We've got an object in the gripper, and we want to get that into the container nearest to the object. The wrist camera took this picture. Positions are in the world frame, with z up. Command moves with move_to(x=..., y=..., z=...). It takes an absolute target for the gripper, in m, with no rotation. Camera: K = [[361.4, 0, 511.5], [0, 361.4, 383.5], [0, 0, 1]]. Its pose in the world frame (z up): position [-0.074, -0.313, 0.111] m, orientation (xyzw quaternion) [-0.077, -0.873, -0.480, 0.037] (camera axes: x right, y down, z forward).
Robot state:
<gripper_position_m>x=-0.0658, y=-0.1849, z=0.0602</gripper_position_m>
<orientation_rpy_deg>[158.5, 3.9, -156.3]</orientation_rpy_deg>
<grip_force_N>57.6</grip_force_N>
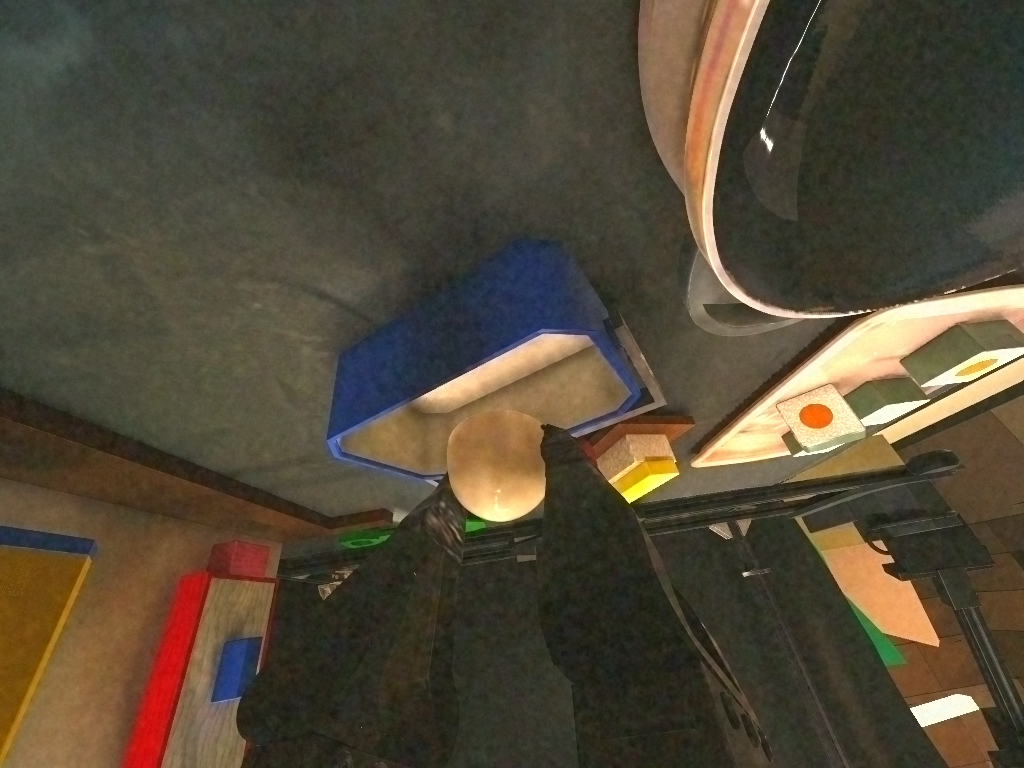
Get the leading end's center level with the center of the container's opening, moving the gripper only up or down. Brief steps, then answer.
Now at x=-0.0658, y=-0.1849, z=0.0602
Move by x=0.0000, y=0.0000, z=-0.0130
x: -0.0658 + 0.0000 = -0.0658
y: -0.1849 + 0.0000 = -0.1849
z: 0.0602 - 0.0130 = 0.0472
So: move_to(x=-0.0658, y=-0.1849, z=0.0472)
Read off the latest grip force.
57.6 N
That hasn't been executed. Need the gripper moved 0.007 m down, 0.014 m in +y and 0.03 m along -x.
move_to(x=-0.0958, y=-0.1709, z=0.0532)
